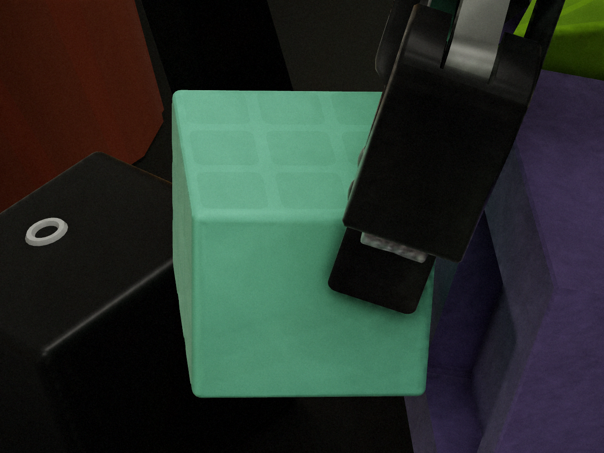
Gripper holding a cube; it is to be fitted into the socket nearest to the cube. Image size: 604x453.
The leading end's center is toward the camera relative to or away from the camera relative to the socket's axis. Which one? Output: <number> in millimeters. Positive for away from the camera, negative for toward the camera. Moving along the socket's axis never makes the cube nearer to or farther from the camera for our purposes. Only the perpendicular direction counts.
12.2
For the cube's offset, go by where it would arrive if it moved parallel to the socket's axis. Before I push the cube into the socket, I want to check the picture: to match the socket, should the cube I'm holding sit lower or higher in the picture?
lower
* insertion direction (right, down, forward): [0.97, 0.16, 0.19]
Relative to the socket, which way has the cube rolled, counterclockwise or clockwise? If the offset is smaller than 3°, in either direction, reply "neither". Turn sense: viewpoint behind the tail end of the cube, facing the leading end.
neither
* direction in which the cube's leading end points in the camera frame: [0.99, -0.05, 0.12]
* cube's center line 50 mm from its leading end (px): (215, 251)
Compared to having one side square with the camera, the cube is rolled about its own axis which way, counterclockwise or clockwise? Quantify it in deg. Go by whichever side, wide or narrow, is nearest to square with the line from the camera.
clockwise, 34°
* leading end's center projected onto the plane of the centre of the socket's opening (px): (470, 250)
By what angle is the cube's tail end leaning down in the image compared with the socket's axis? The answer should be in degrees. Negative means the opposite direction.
12
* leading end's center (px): (412, 241)
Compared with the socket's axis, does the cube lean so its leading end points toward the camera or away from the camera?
toward
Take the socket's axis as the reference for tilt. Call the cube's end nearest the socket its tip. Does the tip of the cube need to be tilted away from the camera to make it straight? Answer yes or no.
yes
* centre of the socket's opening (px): (466, 357)
